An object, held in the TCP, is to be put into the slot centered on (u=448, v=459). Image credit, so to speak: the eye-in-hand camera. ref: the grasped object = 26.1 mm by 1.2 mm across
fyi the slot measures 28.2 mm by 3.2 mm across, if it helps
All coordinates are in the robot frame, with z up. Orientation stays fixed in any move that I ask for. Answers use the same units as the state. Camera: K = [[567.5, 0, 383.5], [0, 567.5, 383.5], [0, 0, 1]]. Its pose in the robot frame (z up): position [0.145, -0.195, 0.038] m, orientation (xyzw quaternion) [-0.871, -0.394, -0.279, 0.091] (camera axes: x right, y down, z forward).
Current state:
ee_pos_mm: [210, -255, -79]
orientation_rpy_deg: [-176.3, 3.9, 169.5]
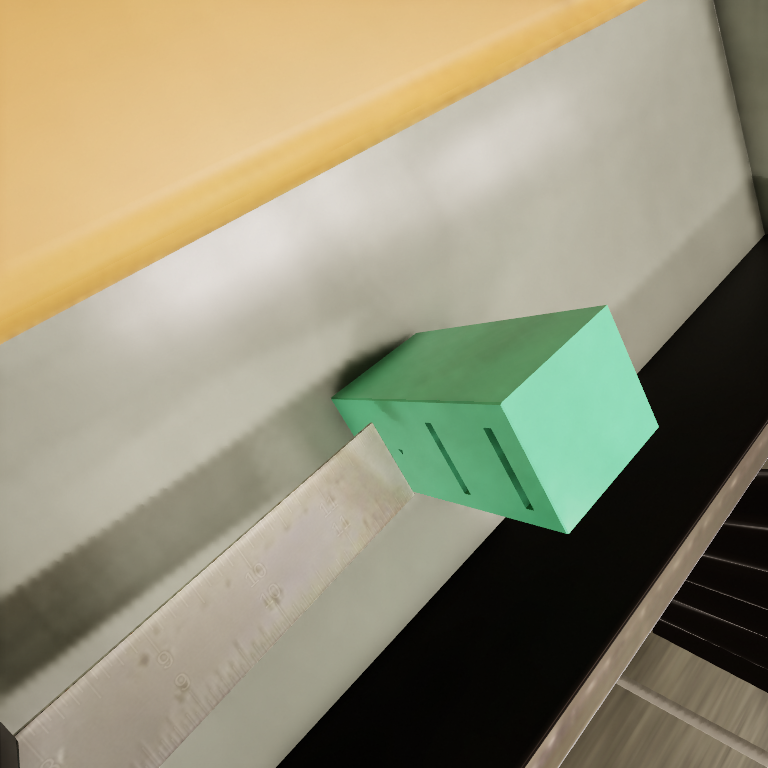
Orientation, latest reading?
[-176.3, 3.9, 169.5]
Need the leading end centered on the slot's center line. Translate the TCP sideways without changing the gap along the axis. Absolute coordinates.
[222, -257, -78]
